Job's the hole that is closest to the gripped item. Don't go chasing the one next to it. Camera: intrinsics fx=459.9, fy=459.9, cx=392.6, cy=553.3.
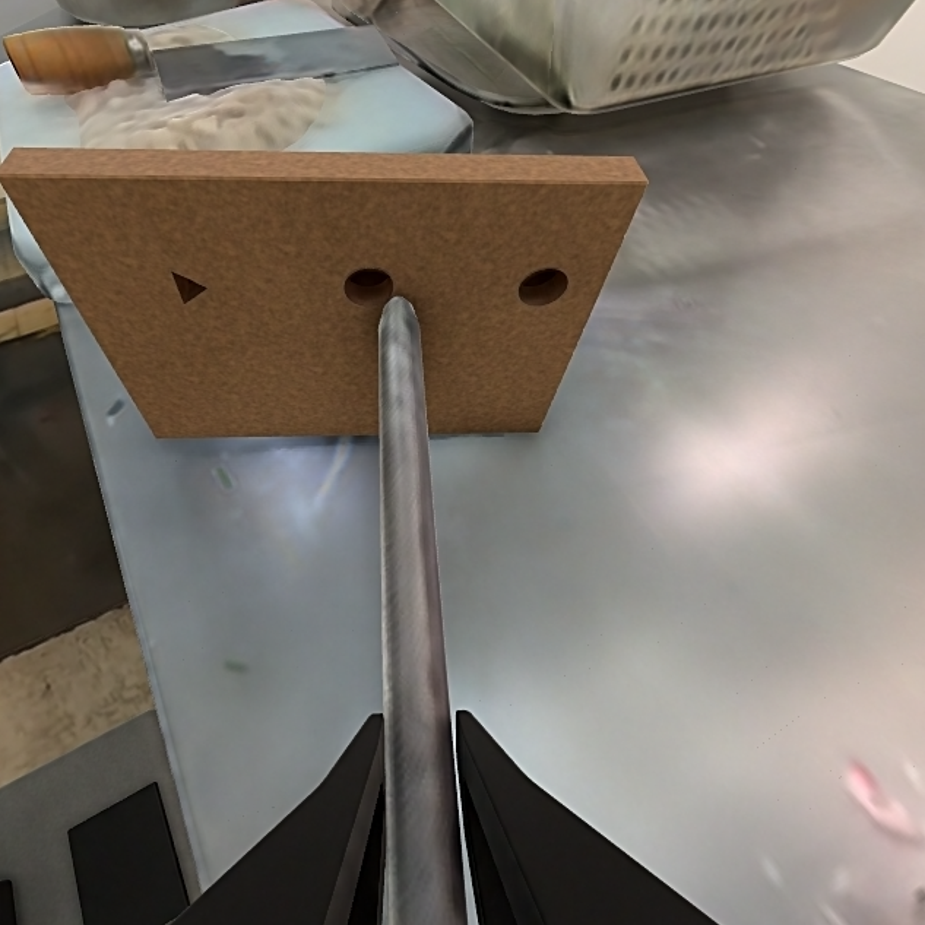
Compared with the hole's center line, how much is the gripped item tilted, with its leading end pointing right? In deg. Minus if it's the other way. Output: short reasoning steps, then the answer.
Leading end at (397, 301)
50 mm back along its center line: (403, 409)
If it were straight, that would be at (406, 401)
The difference has a component of 3.4 px left
At about 3.17 px/mm, that's 3.4 / 3.17 = 1.1 mm
Its back end leans asin(1.1 / 50) = 1° that way, so its leading end points right
Final answer: 1
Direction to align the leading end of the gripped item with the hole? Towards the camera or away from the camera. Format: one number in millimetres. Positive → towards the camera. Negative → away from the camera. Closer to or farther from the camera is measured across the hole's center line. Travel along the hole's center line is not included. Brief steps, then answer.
Leading end at (397, 301), hole at (368, 288)
Gap along the axis ≈ 1.8 mm
Pushed straight in, it lands at (397, 298)
Its miss has a component of 12.3 px away from the camera
Scale that way ≈ 2.69 px/mm
Offset = 12.3 / 2.69 = 4.6 mm
Final answer: 4.6
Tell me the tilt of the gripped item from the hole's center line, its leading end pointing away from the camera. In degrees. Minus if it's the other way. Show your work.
Leading end at (397, 301)
50 mm back along its center line: (403, 409)
If it were straight, that would be at (406, 401)
The difference has a component of 9.0 px away from the camera
At about 2.39 px/mm, that's 9.0 / 2.39 = 3.8 mm
Its back end leans asin(3.8 / 50) = 4° that way, so its leading end points towards the camera
Final answer: -4
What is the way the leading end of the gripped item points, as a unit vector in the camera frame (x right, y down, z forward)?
[-0.03, -0.91, 0.40]
